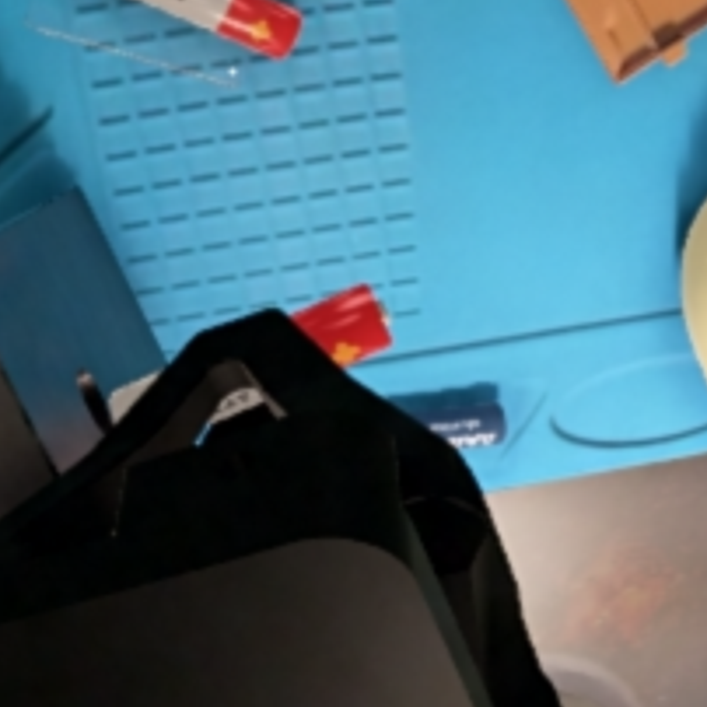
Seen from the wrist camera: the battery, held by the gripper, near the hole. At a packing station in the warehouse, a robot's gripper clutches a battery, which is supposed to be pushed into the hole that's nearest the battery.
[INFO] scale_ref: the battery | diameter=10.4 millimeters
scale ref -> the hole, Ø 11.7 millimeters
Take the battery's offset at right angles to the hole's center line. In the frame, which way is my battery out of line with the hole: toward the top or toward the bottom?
bottom
